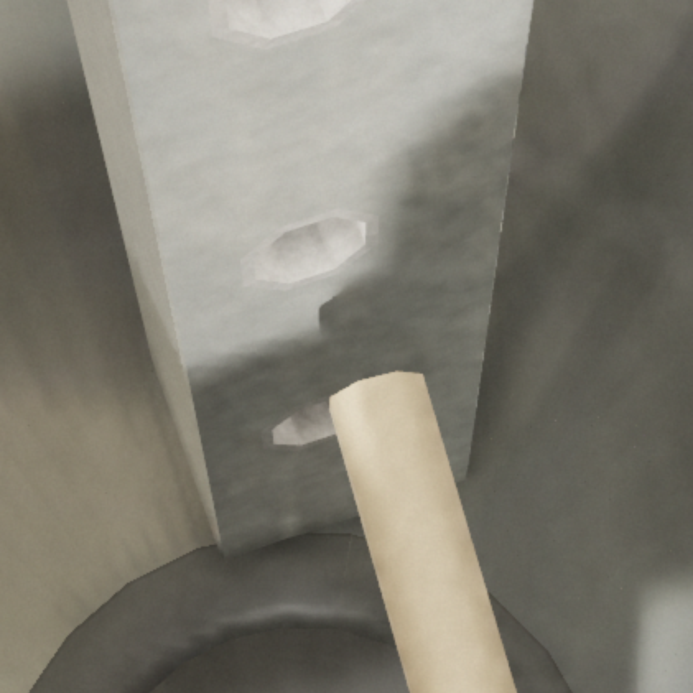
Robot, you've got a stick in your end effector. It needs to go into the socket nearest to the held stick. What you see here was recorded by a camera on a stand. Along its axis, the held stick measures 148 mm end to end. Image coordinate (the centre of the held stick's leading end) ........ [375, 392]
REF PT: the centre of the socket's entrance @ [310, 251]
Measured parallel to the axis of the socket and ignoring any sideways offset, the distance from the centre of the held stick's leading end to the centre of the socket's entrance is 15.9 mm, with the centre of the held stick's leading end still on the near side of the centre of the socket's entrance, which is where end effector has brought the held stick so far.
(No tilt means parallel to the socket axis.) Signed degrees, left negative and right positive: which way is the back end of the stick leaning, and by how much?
-5°

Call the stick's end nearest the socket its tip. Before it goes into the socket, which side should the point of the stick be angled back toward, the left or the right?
It should be angled back toward the left.

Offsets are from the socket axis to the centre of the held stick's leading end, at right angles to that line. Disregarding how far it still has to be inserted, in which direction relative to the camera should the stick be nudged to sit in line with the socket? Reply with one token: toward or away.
toward

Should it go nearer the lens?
Yes

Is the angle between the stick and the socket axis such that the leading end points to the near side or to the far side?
Near side

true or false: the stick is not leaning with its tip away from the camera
true

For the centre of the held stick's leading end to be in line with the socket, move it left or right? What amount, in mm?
Left, 1.1 mm

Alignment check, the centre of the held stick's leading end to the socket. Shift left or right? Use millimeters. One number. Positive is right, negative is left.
-1.1
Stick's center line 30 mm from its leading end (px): [452, 658]
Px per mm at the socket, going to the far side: 4.0
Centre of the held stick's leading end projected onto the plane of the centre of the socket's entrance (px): [326, 263]
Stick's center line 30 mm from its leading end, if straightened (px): [474, 648]
